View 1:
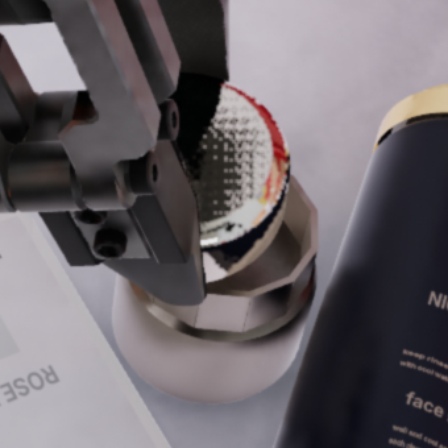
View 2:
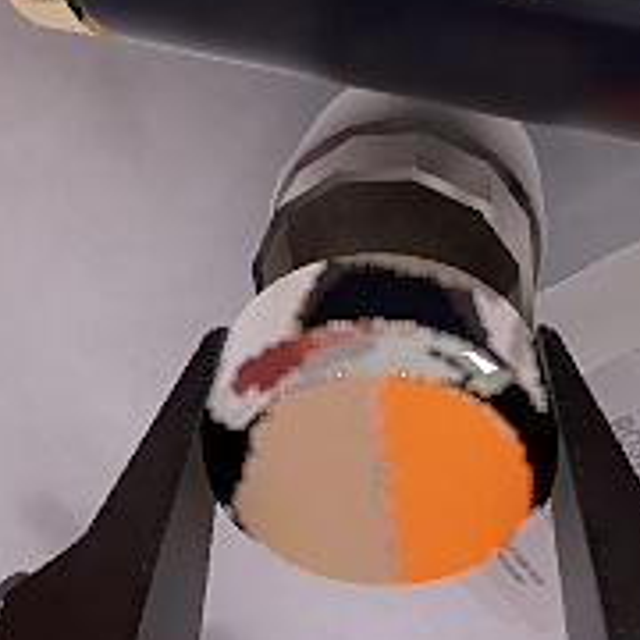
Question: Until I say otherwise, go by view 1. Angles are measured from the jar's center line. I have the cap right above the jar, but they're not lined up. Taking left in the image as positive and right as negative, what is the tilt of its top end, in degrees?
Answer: 4°
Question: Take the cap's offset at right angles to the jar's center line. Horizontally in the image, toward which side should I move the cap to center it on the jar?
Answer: The right.
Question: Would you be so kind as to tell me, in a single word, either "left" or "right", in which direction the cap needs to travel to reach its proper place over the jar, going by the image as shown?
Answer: right
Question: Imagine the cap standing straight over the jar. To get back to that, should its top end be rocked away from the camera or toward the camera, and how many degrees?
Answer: Away from the camera, 7 degrees.
